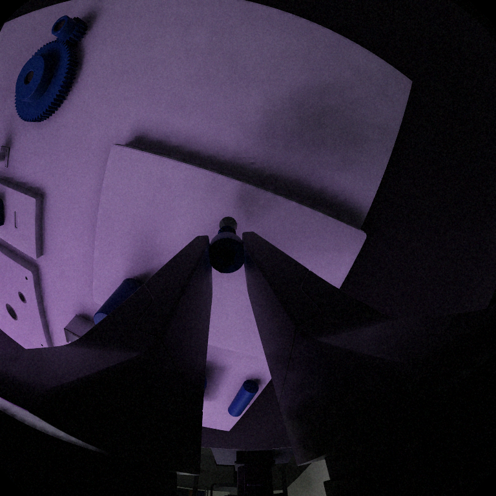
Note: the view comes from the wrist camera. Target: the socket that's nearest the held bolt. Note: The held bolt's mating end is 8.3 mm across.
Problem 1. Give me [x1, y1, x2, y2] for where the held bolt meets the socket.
[180, 190, 280, 290]
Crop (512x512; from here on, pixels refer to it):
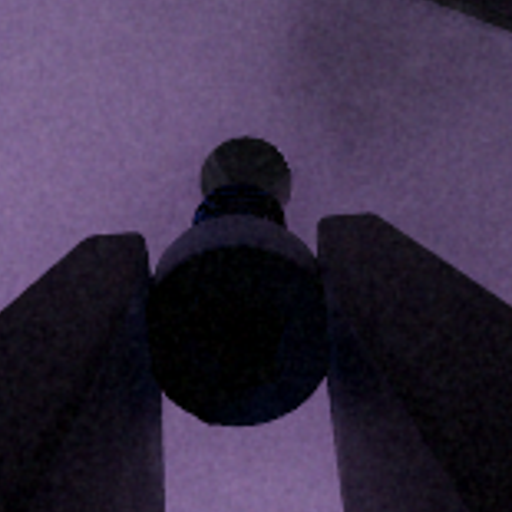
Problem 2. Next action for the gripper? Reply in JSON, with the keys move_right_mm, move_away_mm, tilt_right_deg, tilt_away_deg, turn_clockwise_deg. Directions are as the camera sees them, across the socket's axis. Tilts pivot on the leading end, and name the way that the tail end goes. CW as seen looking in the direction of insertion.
{"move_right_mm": -0.4, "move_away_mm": -0.5, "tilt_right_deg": -3, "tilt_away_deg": 3, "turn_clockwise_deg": 0}
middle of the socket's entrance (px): [246, 182]
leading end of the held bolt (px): [239, 226]
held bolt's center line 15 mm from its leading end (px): [236, 276]
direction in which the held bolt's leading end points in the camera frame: [-0.07, -0.31, 0.95]
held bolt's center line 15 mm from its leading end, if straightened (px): [225, 284]
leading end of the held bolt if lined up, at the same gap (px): [237, 220]
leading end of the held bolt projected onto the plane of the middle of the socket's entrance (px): [248, 187]
